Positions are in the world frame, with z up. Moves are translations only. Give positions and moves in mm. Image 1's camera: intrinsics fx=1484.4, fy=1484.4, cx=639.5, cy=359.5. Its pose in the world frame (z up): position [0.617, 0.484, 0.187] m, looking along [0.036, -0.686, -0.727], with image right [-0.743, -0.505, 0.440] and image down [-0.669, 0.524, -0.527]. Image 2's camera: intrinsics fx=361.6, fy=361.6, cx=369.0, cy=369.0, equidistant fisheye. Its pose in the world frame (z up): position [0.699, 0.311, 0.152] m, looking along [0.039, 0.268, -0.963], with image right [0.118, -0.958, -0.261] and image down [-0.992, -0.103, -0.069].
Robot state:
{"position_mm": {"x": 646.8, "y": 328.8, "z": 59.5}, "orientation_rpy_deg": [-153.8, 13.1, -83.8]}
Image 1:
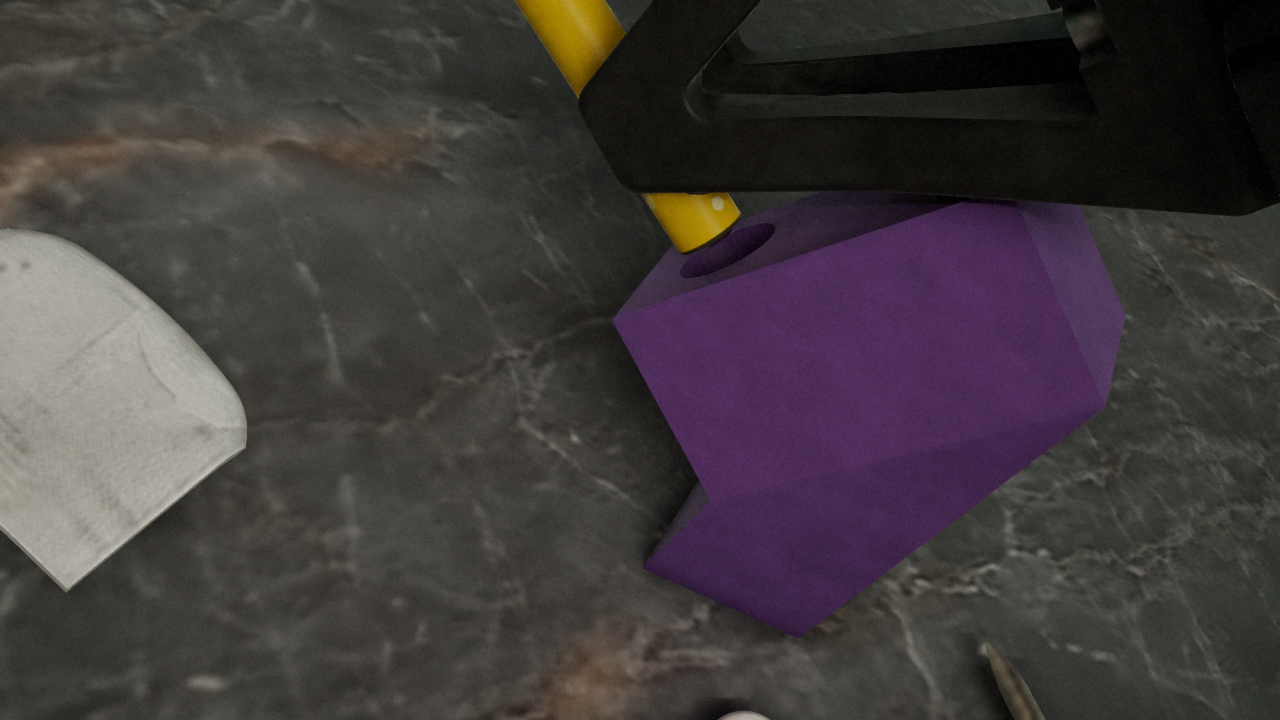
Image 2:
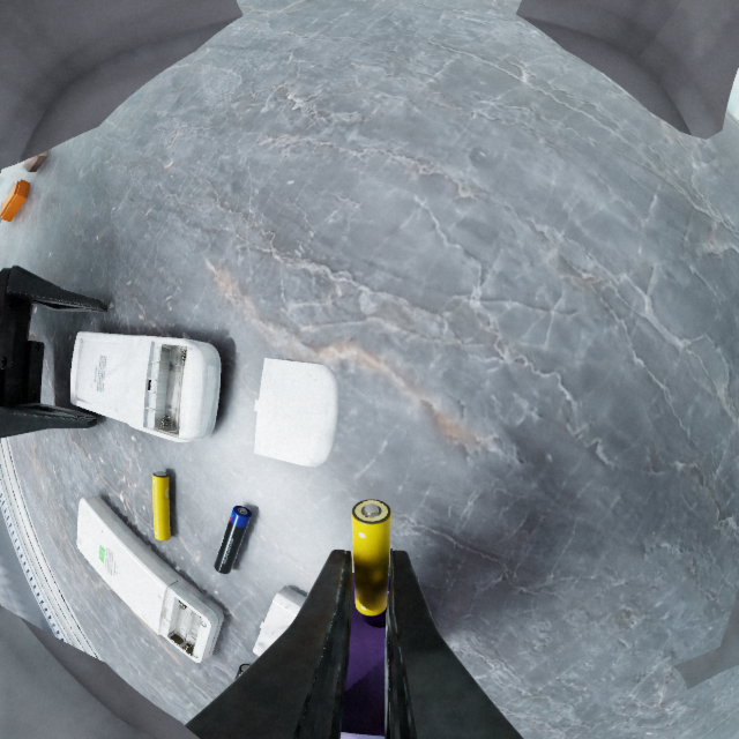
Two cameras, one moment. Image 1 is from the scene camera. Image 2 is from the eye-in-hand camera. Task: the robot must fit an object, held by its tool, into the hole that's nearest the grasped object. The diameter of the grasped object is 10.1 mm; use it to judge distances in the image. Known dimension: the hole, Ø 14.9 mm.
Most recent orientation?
[-153.8, 13.1, -83.8]

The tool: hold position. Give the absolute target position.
{"x": 646.8, "y": 328.8, "z": 59.5}
